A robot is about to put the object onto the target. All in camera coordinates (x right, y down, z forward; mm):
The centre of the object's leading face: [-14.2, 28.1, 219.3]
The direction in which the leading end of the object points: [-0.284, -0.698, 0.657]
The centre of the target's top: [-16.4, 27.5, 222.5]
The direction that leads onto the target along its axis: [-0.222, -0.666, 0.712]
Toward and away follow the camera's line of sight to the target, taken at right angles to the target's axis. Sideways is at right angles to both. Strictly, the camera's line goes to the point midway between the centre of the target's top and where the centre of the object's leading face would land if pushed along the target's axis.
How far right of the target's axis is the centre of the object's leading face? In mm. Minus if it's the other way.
1.6
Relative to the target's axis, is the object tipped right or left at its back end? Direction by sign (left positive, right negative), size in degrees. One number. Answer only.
-3
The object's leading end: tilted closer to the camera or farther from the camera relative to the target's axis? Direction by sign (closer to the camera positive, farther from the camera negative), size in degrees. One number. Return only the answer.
4
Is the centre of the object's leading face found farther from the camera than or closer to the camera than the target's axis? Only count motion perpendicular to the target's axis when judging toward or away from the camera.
Closer
